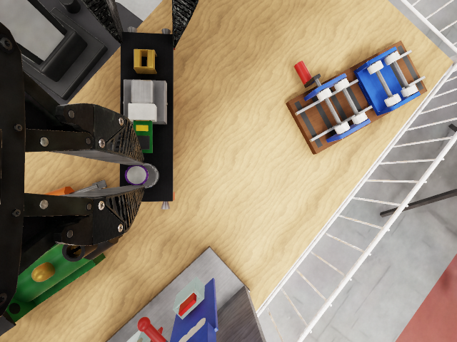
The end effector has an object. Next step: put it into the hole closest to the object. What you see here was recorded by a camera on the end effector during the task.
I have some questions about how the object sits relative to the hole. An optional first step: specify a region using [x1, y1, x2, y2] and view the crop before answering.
[90, 120, 190, 220]
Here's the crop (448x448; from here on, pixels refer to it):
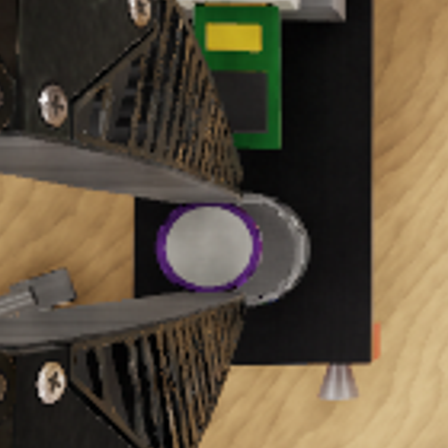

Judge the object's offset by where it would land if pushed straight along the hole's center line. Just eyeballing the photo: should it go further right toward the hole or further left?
It should go further right.

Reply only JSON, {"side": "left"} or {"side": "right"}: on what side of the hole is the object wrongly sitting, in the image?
{"side": "left"}

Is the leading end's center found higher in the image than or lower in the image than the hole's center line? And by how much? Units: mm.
Higher, 1 mm
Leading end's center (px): [212, 247]
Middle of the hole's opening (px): [245, 249]
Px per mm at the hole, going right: 5.1
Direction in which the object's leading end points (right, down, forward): [-0.30, 0.03, 0.95]
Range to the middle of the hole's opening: 23.0 cm
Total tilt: 13°
